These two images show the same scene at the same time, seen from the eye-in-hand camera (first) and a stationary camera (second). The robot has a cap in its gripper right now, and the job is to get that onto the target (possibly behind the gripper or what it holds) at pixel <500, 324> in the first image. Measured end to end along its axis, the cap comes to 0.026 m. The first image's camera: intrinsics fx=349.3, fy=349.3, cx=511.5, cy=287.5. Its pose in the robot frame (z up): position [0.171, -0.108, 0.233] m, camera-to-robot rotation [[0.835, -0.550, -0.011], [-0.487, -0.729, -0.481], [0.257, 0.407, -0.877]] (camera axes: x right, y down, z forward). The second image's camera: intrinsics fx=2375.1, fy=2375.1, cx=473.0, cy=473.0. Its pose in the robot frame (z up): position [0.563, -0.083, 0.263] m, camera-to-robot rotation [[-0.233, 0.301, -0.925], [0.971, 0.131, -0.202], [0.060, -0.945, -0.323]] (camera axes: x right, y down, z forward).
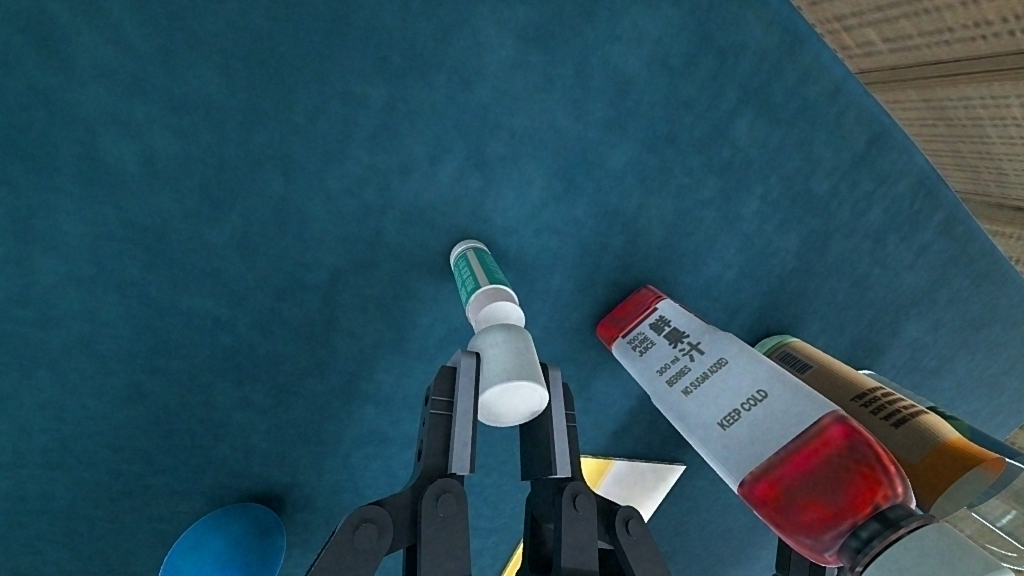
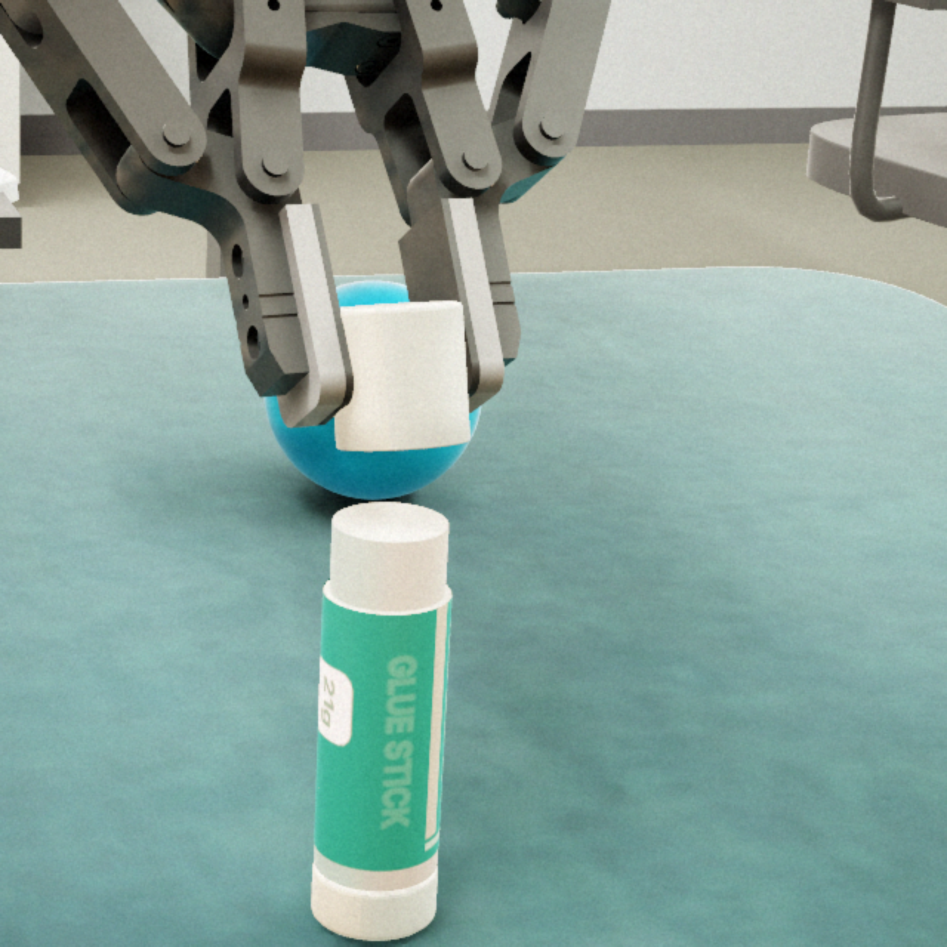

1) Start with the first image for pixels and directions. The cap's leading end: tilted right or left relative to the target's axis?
right
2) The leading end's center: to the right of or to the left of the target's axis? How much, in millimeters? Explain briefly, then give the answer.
Leading end at (500, 346), target at (500, 324)
Gap along the axis ≈ 14.3 mm
Pushed straight on, it lands at (492, 327)
Its miss has a component of 8.1 px left
Scale that way ≈ 2.4 px/mm
Offset = 8.1 / 2.4 = 3.4 mm
Answer: left, 3.4 mm
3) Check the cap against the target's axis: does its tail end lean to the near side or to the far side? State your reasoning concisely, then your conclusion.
Leading end at (500, 346)
20 mm back along its center line: (508, 391)
If it were straight, that would be at (514, 380)
The difference has a component of 8.9 px to the far side
At about 2.26 px/mm, that's 8.9 / 2.26 = 3.9 mm
Its tail end leans asin(3.9 / 20) = 11° that way, so its leading end points to the near side
Answer: far side
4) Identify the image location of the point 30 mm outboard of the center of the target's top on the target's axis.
(519, 368)
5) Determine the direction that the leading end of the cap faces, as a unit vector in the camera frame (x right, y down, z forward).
[-0.17, -0.62, 0.77]
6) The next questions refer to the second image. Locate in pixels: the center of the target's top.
(390, 520)
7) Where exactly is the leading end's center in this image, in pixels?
(403, 444)
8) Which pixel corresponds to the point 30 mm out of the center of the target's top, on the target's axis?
(398, 367)
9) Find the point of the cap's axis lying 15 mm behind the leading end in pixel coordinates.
(398, 364)
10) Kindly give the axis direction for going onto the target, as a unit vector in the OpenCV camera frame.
[-0.06, 0.94, 0.32]
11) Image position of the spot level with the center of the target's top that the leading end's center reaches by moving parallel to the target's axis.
(399, 515)
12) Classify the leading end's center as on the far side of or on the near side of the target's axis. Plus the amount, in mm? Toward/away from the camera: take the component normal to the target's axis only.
far side, 3.0 mm
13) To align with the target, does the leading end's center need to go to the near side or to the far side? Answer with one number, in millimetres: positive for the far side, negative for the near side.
-3.0
